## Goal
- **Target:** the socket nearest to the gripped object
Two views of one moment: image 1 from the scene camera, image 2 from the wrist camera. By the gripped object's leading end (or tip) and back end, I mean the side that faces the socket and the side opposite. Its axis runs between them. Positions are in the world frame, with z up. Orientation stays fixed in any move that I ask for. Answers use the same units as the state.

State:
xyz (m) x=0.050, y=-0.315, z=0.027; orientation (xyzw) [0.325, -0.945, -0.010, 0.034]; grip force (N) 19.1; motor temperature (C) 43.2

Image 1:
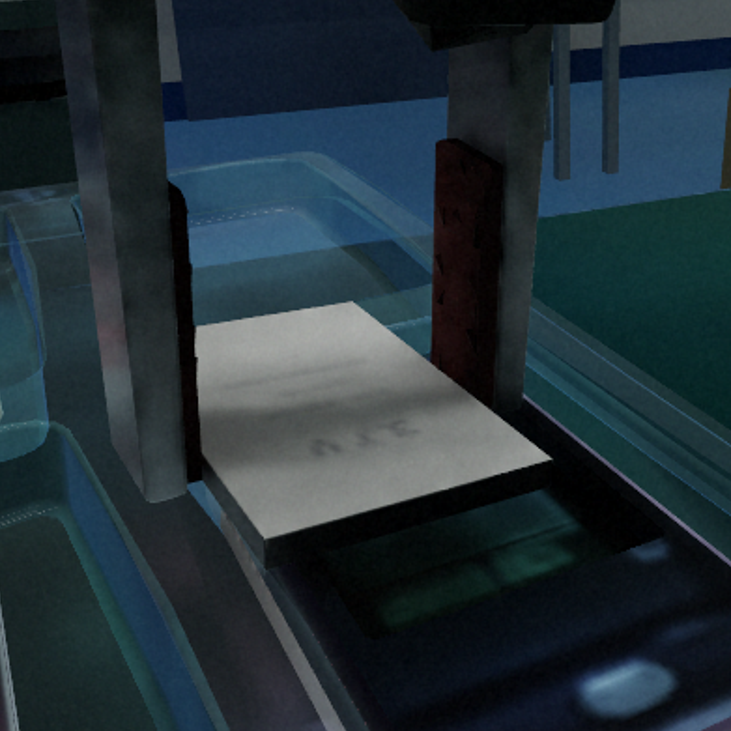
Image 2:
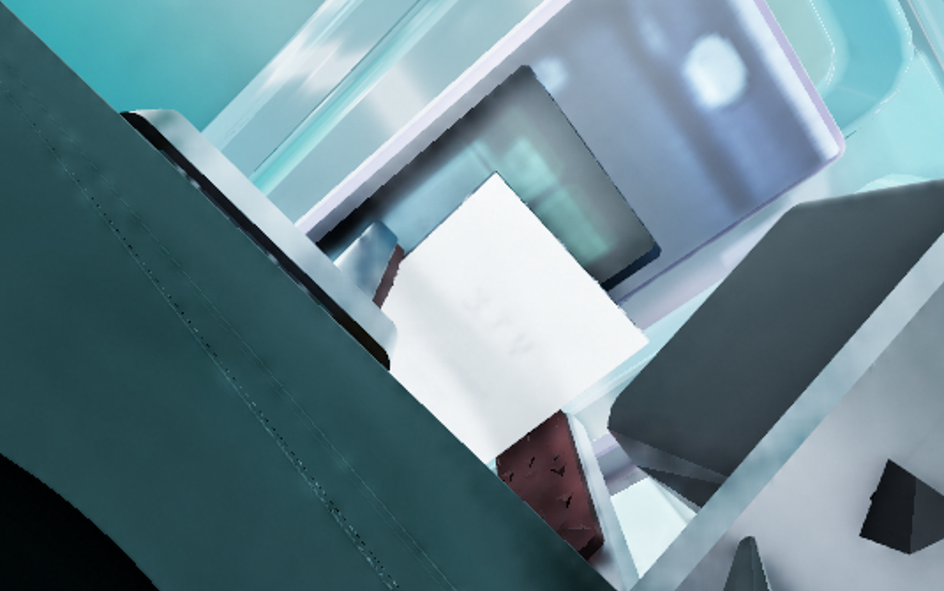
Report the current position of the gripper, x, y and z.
x=0.050, y=-0.315, z=0.027
